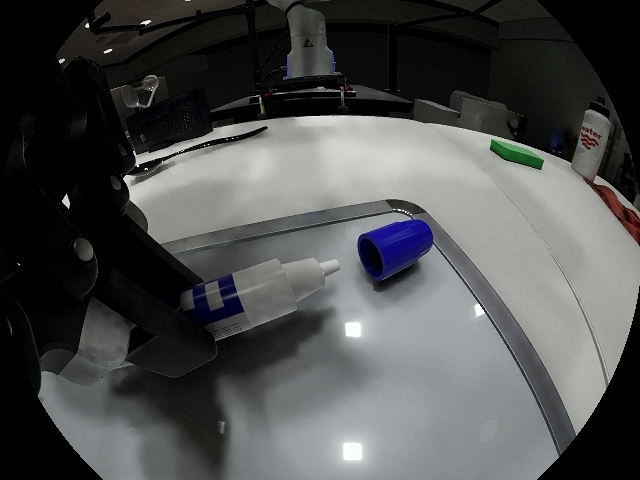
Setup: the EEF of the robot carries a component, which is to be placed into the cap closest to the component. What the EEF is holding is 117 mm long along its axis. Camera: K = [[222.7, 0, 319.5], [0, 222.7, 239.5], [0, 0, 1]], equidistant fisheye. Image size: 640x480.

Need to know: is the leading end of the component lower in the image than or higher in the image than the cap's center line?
Higher

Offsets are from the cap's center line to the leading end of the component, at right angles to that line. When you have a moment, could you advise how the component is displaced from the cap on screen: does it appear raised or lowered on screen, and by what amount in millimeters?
Raised, 2.2 mm

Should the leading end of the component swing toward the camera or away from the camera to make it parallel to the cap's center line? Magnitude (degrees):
Toward, 4 deg

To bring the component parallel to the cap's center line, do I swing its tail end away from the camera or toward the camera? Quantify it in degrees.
Away, 4 deg

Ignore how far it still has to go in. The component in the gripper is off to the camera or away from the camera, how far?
To the camera, 2.2 mm.

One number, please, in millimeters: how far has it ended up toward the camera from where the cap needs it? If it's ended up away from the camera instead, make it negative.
+2.2 mm

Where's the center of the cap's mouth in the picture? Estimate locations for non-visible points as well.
(370, 257)

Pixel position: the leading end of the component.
(336, 264)

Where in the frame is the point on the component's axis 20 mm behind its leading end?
(280, 286)

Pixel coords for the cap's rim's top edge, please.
(362, 238)

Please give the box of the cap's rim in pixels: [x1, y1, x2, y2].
[359, 238, 382, 276]

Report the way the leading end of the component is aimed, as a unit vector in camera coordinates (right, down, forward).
[0.89, -0.30, 0.34]

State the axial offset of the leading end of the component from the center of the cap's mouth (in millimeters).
13.7 mm

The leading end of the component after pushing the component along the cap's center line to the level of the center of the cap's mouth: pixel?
(370, 251)

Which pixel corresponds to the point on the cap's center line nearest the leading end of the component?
(337, 271)
